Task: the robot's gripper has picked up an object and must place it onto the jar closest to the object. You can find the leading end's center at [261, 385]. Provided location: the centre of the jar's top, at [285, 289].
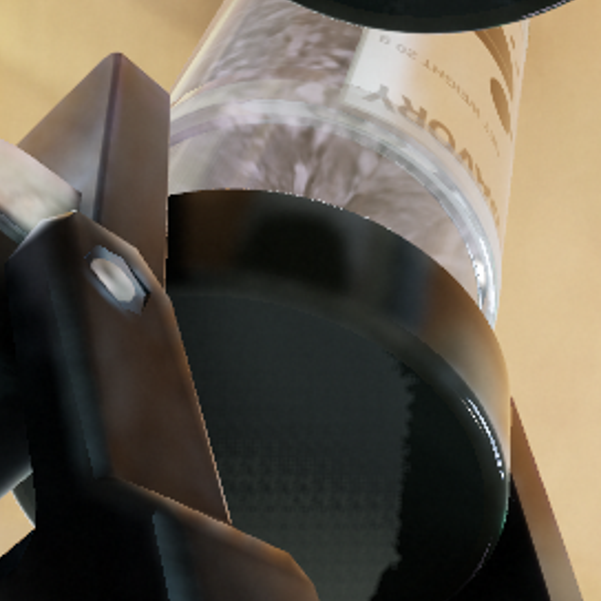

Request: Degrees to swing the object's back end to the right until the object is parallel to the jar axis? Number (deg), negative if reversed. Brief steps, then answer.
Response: Leading end at [261, 385]
10 mm back along its center line: [243, 464]
If it were straight, that would be at [236, 457]
The difference has a component of 8.1 px to the right
At about 11.57 px/mm, that's 8.1 / 11.57 = 0.7 mm
Its back end leans asin(0.7 / 10) = 4° that way, so its leading end points to the left
Answer: -4
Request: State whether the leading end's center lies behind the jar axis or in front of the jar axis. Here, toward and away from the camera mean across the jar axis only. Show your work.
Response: Leading end at [261, 385], jar at [285, 289]
Gap along the axis ≈ 18.0 mm
Pushed straight on, it lands at [298, 276]
Its miss has a component of 17.0 px toward the viewer
Scale that way ≈ 7.62 px/mm
Offset = 17.0 / 7.62 = 2.2 mm
Answer: In front
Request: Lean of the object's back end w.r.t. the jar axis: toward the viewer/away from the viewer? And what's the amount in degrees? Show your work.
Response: If it were straight, the object would be seen about 41° from end-on
It's seen about 44° from end-on
Its back end leans 44 - 41 = 3° away from the viewer, so its leading end points toward the viewer
Answer: 3° away
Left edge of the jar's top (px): [93, 221]
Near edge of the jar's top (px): [344, 119]
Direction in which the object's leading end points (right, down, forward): [0.21, -0.55, 0.81]
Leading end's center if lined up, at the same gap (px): [247, 399]
